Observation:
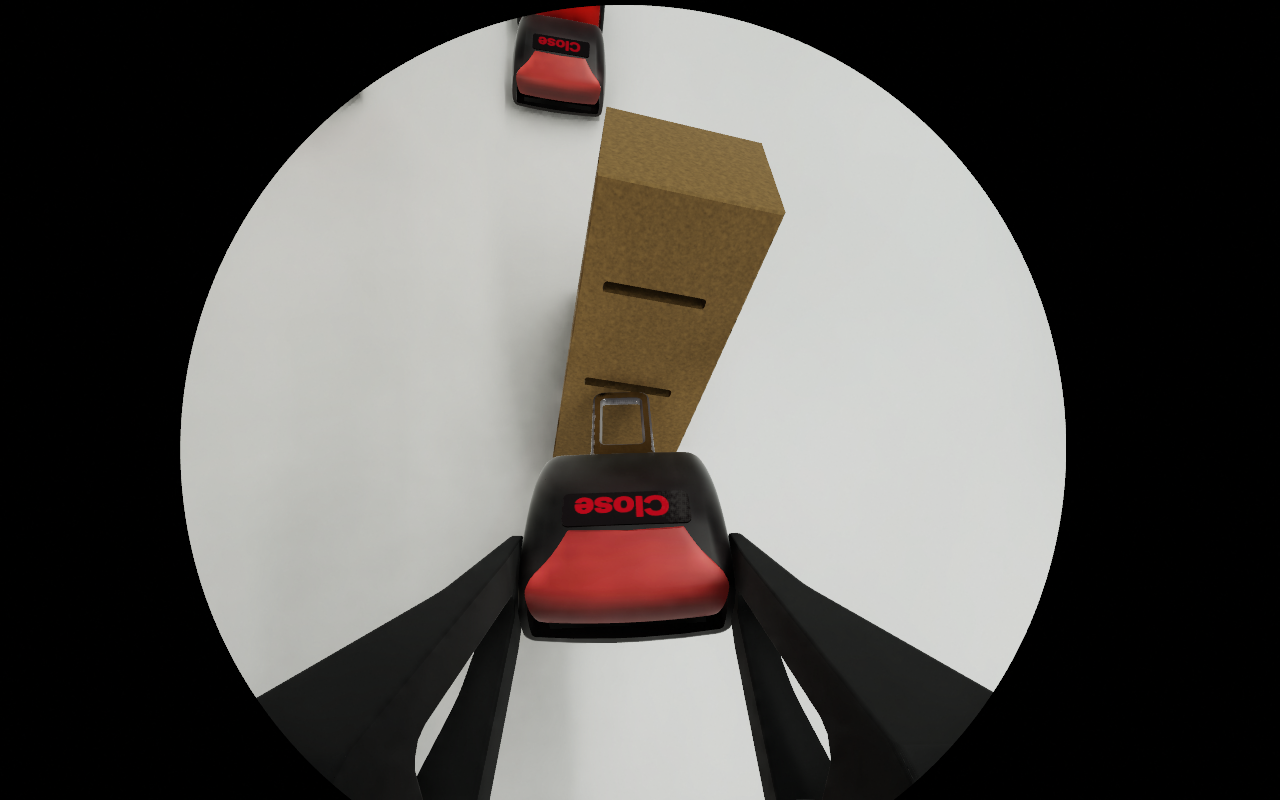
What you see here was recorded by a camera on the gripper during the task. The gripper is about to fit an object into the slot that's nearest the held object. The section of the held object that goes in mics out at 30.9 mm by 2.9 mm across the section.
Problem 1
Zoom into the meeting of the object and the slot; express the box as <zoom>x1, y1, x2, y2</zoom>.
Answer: <zoom>410, 290, 810, 690</zoom>
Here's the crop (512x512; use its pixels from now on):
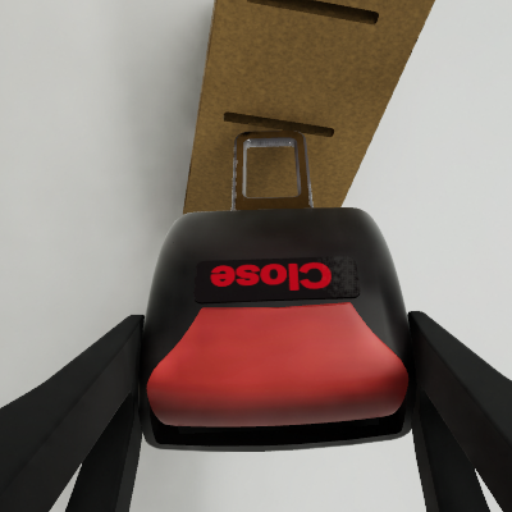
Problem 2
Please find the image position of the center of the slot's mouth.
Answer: (279, 124)
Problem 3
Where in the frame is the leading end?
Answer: (270, 133)
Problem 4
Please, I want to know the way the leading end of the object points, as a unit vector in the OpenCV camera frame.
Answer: [-0.05, -0.60, 0.80]
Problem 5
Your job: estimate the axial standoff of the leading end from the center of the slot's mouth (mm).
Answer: 3
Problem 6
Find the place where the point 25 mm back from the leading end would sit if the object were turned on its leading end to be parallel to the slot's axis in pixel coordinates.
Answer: (266, 205)
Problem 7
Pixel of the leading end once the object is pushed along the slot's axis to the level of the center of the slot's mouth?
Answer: (270, 127)
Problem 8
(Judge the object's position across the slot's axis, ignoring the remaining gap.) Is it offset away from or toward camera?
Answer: Away
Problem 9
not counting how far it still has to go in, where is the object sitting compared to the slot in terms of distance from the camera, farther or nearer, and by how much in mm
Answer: farther, 1 mm
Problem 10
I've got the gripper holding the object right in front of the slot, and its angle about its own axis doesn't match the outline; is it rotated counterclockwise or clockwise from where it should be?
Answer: It's rotated 12° counterclockwise from where it should be.
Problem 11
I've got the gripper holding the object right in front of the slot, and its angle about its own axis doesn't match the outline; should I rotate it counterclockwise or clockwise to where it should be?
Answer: Rotate it 12° clockwise.
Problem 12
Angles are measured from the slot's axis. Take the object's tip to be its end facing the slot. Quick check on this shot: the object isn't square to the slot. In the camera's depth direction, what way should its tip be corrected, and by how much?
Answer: Toward the camera, 12°
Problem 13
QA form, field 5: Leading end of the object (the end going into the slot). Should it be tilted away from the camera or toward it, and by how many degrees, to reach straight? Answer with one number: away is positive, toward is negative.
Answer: -12°
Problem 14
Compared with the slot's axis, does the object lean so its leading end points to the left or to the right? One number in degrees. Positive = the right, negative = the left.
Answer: -3
